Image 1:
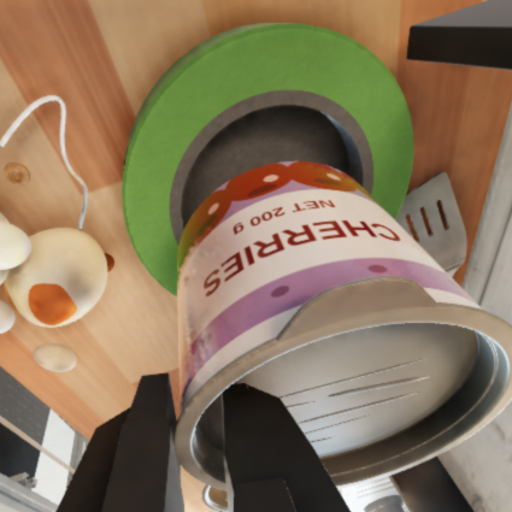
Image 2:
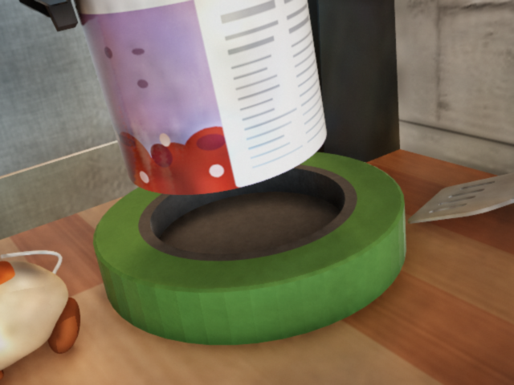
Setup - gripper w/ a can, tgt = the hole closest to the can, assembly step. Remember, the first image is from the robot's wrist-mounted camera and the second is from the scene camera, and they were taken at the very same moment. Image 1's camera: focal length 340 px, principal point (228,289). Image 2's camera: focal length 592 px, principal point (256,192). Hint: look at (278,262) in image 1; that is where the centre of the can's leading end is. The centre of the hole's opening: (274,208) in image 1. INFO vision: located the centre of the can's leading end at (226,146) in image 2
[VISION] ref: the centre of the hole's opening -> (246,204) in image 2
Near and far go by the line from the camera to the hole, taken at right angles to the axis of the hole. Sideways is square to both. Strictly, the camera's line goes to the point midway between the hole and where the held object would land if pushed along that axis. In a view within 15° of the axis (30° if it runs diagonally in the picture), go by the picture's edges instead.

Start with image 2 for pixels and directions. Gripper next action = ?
Tilt the can's back end 4° to the right and 3° further from the camera, pivoting on its leading end. Move the can 0.004 m to the right and 0.007 m further from the camera. Then push it straight in.
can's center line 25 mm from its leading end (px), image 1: (301,320)
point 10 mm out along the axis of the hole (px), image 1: (283,222)
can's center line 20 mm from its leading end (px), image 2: (212,85)
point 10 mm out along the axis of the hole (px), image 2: (242,177)
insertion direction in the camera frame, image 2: [0.13, 0.91, 0.40]
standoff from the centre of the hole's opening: 0.024 m
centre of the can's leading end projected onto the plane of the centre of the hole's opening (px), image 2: (237,215)
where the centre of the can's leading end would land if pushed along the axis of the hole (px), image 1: (258,225)
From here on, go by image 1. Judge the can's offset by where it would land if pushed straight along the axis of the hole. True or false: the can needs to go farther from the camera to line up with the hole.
False
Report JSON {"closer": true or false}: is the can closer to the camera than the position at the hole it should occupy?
{"closer": false}
